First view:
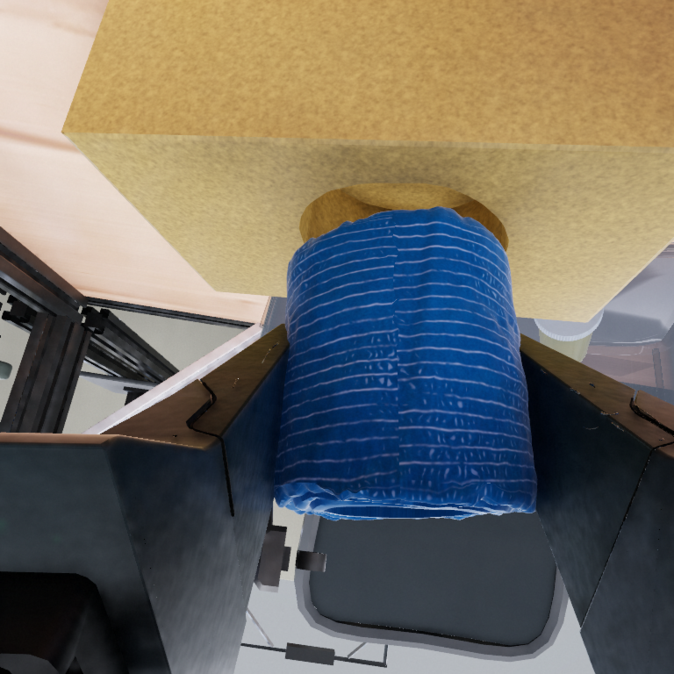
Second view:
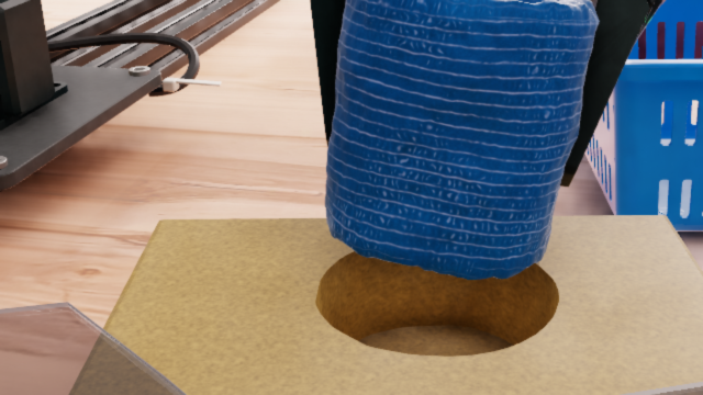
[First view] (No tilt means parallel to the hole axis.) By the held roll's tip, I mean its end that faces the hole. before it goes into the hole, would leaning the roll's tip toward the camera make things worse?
no

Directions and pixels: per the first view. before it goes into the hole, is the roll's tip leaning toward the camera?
no

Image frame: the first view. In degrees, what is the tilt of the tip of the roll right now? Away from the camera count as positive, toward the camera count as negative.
+5.9°

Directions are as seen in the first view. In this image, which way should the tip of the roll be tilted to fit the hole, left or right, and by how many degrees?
Right, 7.0 degrees

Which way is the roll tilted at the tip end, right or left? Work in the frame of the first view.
Left

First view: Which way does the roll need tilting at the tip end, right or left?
Right

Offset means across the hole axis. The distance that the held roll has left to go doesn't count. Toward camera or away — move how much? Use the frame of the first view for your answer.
6 mm away from the camera.
